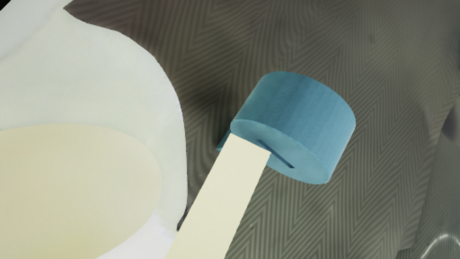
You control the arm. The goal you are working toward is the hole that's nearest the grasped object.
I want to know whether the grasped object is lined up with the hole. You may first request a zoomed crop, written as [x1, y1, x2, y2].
[80, 9, 330, 259]
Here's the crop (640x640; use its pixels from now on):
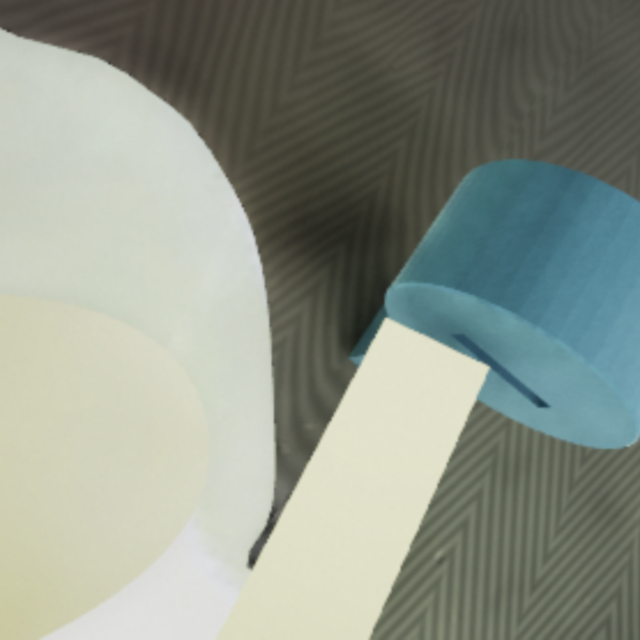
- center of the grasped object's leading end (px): (437, 342)
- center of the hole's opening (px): (502, 372)
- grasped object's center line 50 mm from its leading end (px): (329, 563)
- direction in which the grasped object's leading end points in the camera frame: [0.44, -0.82, 0.37]
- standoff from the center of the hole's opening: 5.1 mm
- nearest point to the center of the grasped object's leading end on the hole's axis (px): (491, 390)
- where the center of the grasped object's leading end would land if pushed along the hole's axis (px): (448, 323)
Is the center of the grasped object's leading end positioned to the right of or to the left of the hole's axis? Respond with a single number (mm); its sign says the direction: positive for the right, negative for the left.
-15.6
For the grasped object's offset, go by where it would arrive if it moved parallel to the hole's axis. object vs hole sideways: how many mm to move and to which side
15.6 mm, right
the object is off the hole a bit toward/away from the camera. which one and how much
toward, 9.7 mm
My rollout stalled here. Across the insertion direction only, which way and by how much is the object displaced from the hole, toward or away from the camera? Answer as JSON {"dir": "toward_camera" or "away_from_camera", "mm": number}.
{"dir": "toward_camera", "mm": 9.7}
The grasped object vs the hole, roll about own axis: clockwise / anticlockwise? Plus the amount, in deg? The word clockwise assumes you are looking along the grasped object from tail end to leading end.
anticlockwise, 26°
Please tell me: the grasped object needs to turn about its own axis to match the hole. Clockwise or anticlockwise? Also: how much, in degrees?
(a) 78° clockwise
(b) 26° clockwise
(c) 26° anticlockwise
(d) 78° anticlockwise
b
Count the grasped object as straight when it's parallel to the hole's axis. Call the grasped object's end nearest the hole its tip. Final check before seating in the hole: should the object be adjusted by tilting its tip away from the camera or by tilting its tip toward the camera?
It should be adjusted by tilting its tip 4° toward the camera.
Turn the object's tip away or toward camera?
toward
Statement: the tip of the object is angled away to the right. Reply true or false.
false
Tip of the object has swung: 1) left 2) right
1
